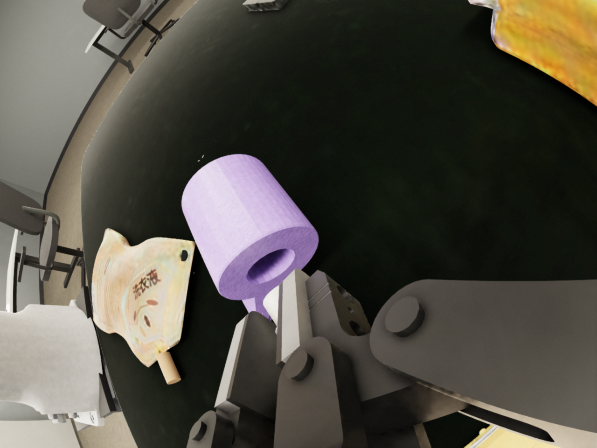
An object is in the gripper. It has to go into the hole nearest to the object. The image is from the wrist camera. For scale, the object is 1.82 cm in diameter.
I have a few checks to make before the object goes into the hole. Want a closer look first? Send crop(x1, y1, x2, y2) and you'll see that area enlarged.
crop(210, 240, 320, 350)
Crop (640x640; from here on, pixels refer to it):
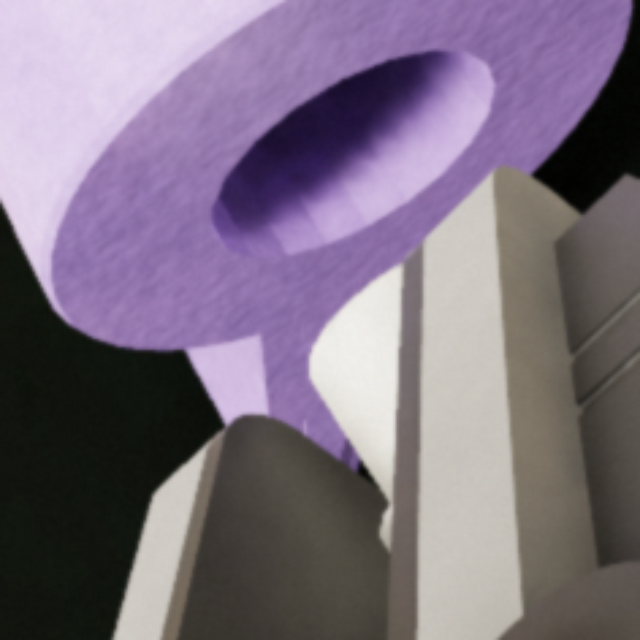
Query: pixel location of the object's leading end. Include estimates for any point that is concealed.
[413, 302]
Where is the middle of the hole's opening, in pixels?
[356, 159]
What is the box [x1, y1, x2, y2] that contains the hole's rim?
[212, 51, 494, 256]
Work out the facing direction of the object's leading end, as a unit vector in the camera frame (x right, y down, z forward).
[-0.55, -0.68, 0.48]
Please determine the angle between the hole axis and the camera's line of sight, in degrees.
65
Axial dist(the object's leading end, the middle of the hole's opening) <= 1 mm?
no
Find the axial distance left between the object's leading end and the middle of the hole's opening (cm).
0.99
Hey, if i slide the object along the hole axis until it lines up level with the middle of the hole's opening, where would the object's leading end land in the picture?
[333, 174]
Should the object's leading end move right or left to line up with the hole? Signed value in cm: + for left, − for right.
-0.17
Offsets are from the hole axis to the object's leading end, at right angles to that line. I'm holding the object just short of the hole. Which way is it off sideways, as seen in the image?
Left.
